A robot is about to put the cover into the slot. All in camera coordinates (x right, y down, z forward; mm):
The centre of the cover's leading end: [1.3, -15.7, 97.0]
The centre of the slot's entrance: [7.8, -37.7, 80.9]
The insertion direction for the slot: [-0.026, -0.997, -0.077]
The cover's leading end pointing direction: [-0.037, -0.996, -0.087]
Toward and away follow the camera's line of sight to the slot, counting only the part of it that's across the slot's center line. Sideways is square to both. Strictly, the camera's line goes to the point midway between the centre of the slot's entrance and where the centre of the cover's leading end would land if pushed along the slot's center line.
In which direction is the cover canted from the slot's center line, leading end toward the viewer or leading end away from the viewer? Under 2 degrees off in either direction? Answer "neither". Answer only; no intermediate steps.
neither
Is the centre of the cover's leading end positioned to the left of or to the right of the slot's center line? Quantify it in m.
0.0079 m left
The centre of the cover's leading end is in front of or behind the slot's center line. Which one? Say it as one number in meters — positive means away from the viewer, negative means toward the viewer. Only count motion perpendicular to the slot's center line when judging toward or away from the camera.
+0.0140
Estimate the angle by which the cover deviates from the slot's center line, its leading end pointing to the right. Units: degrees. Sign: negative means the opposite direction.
-0.6
